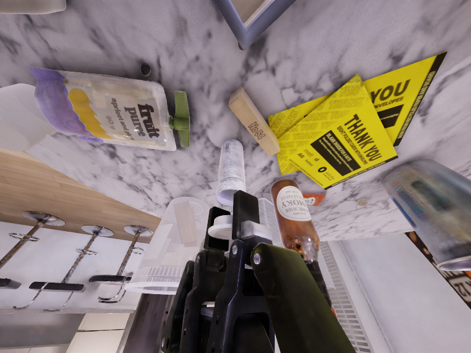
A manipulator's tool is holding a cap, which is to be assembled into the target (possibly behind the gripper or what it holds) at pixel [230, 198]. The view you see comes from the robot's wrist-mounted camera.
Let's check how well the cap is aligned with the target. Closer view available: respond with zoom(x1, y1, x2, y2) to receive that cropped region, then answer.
zoom(190, 170, 290, 270)
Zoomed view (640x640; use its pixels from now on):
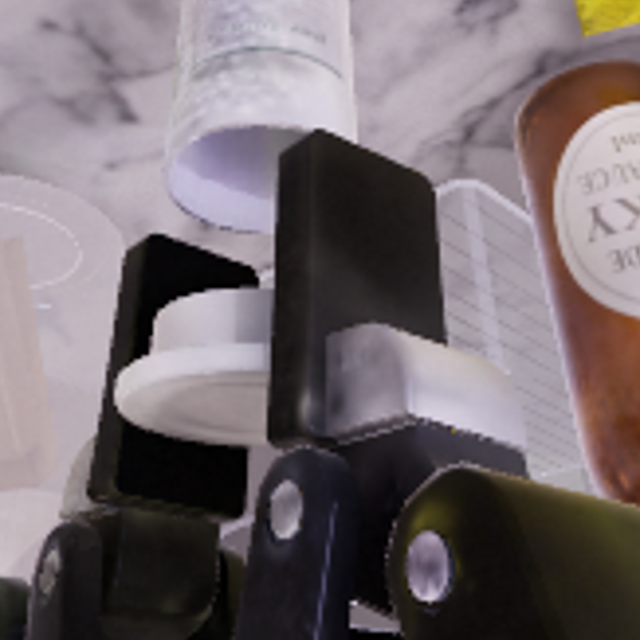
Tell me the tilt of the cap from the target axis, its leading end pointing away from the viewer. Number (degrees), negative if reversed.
-6.0
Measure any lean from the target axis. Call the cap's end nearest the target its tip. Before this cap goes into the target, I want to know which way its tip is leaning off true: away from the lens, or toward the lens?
Toward the lens
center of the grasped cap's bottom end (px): [257, 328]
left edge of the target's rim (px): [168, 179]
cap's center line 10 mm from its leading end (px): [255, 405]
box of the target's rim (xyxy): [169, 124, 354, 230]
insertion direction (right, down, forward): [0.00, -0.73, 0.69]
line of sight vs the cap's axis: 70.1°
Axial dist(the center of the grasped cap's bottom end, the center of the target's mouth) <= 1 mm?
no
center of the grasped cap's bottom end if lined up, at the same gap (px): [257, 330]
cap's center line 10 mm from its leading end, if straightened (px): [255, 403]
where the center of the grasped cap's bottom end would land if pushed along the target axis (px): [261, 179]
